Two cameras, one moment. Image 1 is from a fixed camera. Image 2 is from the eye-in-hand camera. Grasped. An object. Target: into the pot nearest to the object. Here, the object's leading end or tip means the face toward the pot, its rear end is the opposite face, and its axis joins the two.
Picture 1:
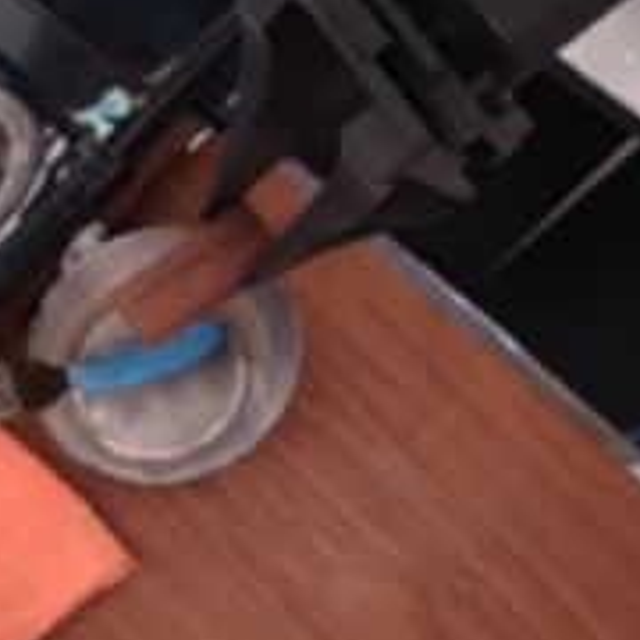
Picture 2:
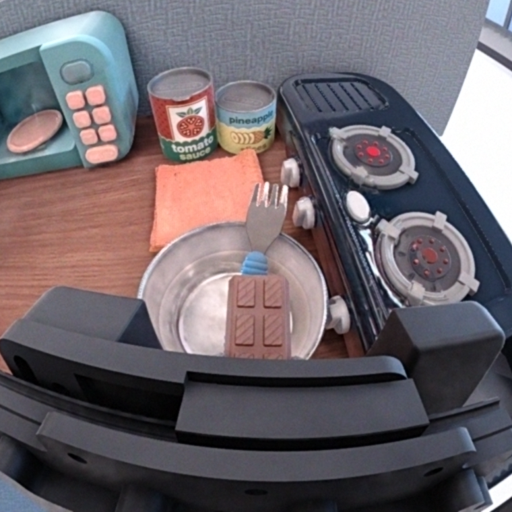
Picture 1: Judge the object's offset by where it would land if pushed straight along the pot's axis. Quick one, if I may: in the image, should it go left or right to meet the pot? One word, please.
left
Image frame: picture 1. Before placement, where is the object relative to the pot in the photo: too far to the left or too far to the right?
It's too far to the right.
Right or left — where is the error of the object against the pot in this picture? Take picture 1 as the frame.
Right
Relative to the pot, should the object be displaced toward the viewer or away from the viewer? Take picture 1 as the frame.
Toward the viewer
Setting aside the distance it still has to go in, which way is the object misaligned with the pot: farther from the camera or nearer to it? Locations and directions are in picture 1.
Farther
